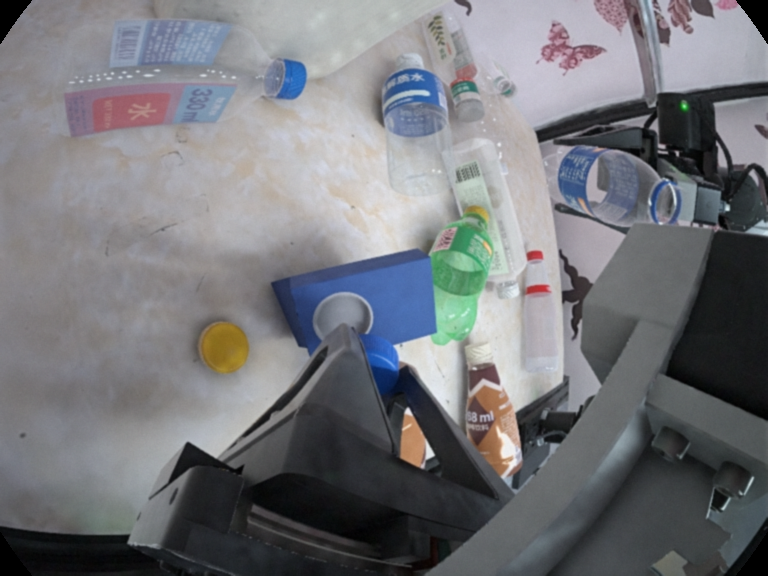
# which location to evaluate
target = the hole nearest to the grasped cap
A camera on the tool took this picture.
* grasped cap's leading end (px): (365, 360)
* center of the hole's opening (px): (343, 320)
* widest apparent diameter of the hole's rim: 56 px
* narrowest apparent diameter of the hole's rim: 49 px
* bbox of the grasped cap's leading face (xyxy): [332, 333, 398, 383]
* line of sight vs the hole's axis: 27°
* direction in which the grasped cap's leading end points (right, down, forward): [0.01, -0.47, 0.88]
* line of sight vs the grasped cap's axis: 41°
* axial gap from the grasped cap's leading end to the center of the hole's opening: 35.4 mm
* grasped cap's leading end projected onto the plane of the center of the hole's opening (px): (352, 324)
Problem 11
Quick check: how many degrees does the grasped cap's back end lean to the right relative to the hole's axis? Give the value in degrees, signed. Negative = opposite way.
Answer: -17
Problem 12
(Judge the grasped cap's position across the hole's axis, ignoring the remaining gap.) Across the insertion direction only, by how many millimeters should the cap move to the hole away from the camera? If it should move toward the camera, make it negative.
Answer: -4.2 mm
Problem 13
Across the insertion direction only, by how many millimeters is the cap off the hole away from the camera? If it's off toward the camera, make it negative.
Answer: +4.2 mm
